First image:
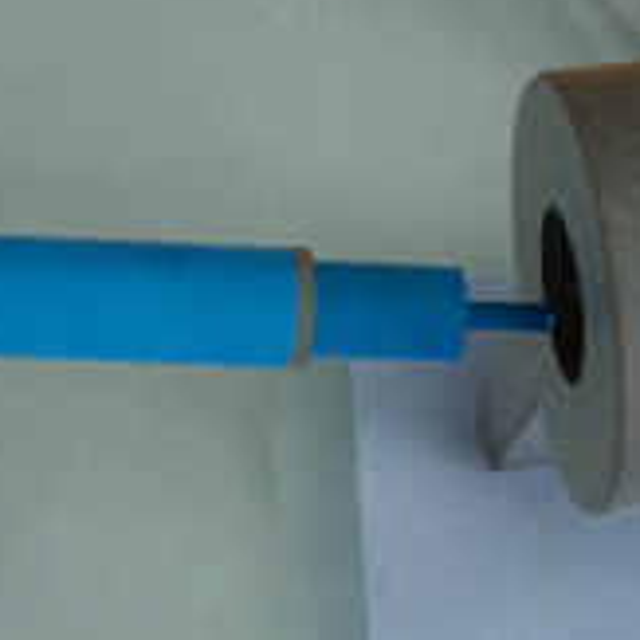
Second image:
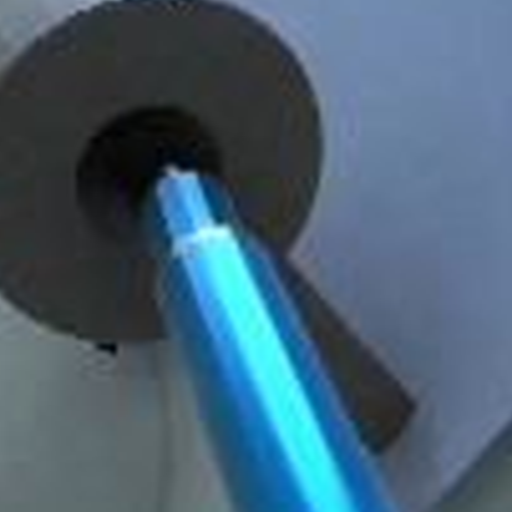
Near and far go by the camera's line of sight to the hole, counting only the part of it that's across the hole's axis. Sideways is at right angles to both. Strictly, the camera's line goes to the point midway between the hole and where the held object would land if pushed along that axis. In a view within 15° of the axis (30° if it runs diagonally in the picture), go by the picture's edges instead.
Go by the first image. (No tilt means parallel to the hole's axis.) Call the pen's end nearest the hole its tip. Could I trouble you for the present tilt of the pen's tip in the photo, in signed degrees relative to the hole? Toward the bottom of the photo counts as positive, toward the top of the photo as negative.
+9°
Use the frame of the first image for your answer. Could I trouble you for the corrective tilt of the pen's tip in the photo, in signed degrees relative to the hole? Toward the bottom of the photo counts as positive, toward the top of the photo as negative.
-9°
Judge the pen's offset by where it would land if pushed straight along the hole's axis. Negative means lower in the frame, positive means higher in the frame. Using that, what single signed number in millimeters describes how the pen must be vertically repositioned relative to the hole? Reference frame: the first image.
+2 mm
